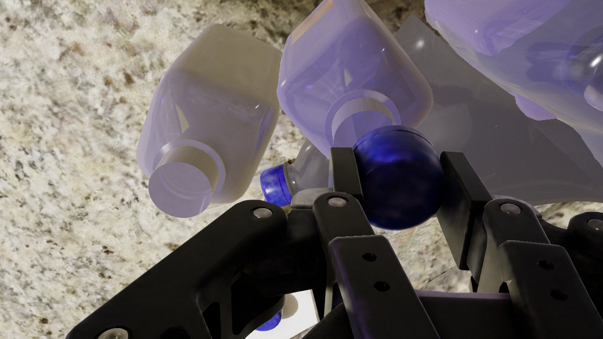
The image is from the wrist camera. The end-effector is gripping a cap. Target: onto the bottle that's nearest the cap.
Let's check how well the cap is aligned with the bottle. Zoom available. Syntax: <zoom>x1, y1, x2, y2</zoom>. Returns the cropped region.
<zoom>300, 50, 460, 210</zoom>
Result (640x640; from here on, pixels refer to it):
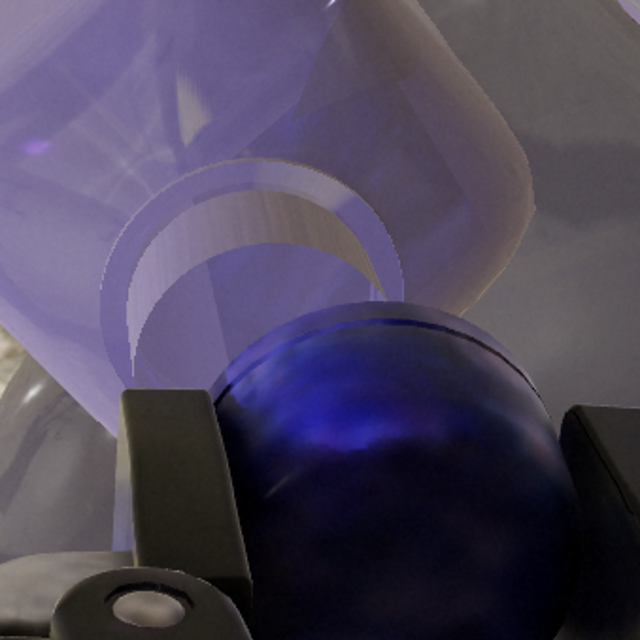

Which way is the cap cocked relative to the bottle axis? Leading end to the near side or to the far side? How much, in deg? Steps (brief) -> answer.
Leading end at [365, 461]
10 mm back along its center line: [380, 524]
If it were straight, that would be at [384, 515]
The difference has a component of 8.3 px to the far side
At about 10.8 px/mm, that's 8.3 / 10.8 = 0.8 mm
Its tail end leans asin(0.8 / 10) = 5° that way, so its leading end points to the near side
So: near side, 5°

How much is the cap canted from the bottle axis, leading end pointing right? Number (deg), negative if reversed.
3

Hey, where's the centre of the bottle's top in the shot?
[268, 370]

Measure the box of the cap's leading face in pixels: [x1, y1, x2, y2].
[184, 300, 548, 609]

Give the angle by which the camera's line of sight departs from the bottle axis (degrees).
24°

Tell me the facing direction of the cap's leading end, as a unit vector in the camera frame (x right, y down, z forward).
[0.03, -0.52, 0.85]

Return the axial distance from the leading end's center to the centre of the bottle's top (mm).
24.6 mm

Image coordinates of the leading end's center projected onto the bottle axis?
[299, 483]

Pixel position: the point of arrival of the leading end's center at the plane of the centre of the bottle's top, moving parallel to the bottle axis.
[326, 350]
